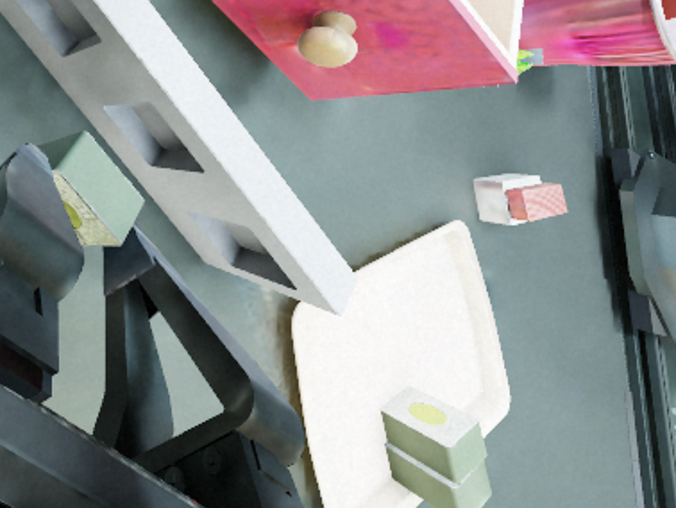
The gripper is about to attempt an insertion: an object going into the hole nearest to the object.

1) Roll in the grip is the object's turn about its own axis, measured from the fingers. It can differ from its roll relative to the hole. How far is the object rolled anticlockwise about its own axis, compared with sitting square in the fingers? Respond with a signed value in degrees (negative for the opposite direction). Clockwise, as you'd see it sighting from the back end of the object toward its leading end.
-1
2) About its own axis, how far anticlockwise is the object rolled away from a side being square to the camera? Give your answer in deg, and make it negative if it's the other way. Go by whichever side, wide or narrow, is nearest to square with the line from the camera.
-26
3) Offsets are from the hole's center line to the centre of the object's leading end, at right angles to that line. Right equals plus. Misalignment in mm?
-10.8 mm
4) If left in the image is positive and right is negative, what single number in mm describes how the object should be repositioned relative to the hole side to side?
-10.8 mm
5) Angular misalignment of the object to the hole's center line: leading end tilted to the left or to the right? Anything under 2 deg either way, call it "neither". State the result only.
left
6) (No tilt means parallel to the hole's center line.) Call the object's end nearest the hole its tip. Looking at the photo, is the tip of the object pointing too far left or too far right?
It's pointing too far left.
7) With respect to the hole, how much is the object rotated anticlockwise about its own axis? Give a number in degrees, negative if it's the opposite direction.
1
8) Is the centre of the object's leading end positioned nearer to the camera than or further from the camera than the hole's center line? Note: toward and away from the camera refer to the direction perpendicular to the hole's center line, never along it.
nearer
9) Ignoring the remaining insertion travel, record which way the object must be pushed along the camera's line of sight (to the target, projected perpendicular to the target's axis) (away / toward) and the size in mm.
Away, 8.9 mm
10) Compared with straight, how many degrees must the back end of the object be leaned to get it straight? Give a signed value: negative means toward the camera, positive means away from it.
+14°
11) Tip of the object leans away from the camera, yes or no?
Yes
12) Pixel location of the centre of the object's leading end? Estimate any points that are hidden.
[87, 171]
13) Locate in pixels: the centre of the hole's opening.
[150, 137]
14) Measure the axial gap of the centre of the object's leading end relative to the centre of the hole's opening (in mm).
34.7 mm
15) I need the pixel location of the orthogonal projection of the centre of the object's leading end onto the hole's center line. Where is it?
[102, 194]
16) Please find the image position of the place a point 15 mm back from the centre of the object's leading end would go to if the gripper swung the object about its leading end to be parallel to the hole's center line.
[63, 199]
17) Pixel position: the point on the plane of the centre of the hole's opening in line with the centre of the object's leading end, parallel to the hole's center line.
[136, 115]
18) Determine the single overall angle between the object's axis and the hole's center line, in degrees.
15 deg
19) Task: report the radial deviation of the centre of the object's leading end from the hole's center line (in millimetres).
14.0 mm
